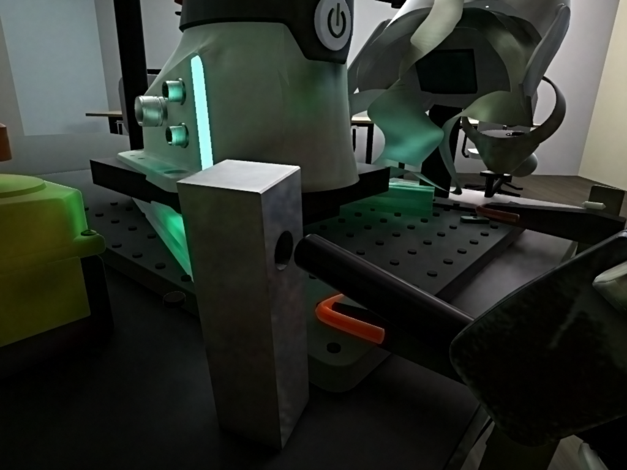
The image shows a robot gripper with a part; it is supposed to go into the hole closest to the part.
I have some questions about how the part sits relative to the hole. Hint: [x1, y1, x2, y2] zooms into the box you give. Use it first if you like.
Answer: [240, 140, 440, 340]
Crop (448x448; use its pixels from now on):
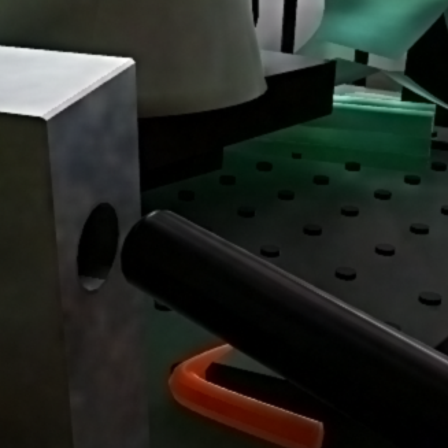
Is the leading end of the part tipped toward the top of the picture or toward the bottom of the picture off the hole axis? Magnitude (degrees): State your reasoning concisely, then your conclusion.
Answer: Leading end at (142, 243)
30 mm back along its center line: (338, 352)
If it were straight, that would be at (378, 284)
The difference has a component of 72.4 px toward the bottom of the picture
At about 8.86 px/mm, that's 72.4 / 8.86 = 8.2 mm
Its rear end leans asin(8.2 / 30) = 16° that way, so its leading end points toward the top of the picture
Answer: Up, 16°
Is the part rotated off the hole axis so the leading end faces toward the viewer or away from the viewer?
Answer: Away
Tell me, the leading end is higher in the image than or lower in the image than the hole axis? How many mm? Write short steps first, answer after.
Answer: Leading end at (142, 243), hole at (98, 246)
Gap along the axis ≈ 5.1 mm
Pushed straight in, it lands at (107, 237)
Its miss has a component of 10.1 px toward the top of the picture
Scale that way ≈ 7.74 px/mm
Offset = 10.1 / 7.74 = 1.3 mm
Answer: Higher, 1.3 mm
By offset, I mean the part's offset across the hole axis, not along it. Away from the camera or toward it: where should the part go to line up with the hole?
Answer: Toward it
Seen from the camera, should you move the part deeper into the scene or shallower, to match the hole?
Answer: Shallower
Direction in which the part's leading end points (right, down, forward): [-0.73, -0.38, 0.57]
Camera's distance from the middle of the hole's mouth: 11.7 cm
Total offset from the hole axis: 2.5 mm
